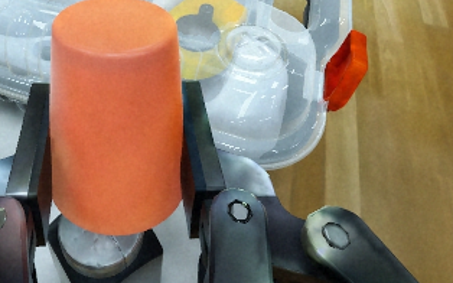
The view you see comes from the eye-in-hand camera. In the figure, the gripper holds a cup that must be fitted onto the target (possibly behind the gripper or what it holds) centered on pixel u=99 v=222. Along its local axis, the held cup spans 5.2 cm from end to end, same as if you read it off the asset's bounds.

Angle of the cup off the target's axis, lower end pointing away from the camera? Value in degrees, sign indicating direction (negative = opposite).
-14
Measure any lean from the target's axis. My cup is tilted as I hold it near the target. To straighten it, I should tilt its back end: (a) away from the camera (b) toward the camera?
b
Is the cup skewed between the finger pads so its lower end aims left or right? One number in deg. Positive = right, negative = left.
1
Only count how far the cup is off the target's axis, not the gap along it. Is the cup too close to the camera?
Yes.
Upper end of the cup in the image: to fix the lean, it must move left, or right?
left
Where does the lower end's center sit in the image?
(117, 174)
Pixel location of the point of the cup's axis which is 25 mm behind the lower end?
(116, 108)
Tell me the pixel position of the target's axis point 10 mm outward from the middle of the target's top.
(97, 210)
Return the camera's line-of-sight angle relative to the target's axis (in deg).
23
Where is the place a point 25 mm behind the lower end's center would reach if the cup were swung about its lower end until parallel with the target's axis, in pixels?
(114, 126)
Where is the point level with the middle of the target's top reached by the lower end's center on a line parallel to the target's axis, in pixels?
(121, 226)
